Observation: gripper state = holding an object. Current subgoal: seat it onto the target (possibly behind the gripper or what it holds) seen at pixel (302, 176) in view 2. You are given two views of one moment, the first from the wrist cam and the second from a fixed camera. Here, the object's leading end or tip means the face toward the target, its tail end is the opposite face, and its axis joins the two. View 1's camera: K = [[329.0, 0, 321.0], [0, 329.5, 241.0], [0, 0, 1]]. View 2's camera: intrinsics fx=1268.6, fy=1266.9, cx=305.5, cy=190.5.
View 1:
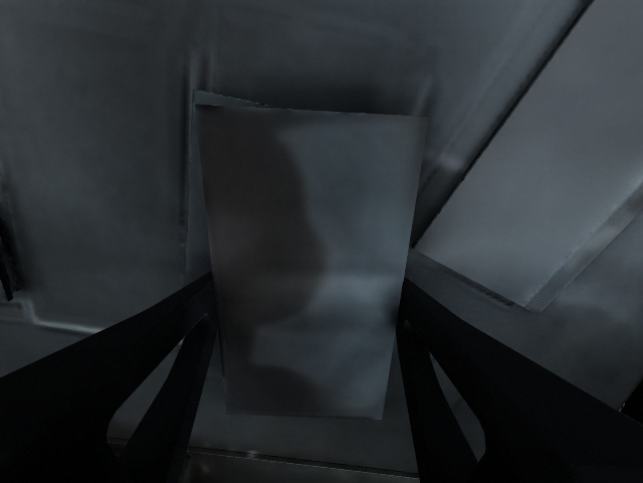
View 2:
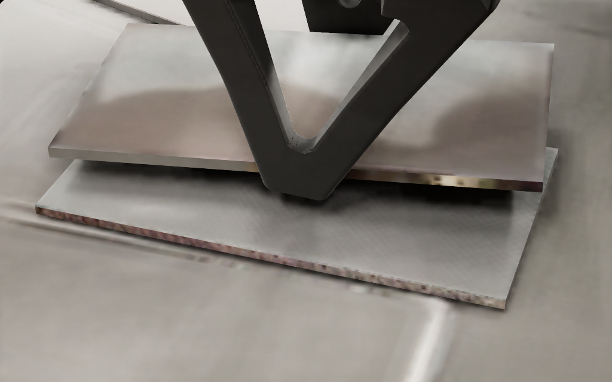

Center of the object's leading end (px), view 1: [308, 291]
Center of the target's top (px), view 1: [267, 272]
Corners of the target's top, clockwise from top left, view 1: [191, 87], [390, 131], [317, 393], [179, 372]
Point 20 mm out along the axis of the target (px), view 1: [257, 303]
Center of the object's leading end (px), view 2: [313, 102]
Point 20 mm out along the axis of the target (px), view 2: [299, 106]
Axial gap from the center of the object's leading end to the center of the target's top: 11 mm
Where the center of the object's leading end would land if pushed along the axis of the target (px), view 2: [314, 140]
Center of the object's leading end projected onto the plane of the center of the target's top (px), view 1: [309, 274]

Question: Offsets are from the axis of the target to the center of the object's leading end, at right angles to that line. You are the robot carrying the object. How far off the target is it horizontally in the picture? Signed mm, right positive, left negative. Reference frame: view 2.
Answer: +3 mm

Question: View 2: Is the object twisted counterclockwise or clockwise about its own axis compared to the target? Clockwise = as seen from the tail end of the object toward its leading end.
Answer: Counterclockwise

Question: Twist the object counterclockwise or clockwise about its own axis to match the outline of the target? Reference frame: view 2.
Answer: Clockwise

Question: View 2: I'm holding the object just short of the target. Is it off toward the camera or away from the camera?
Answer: It's off away from the camera.

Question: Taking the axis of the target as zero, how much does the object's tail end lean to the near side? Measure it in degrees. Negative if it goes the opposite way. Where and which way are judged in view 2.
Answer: 0

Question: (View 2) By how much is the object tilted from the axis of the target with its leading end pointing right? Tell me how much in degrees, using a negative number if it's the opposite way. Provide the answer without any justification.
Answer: 1
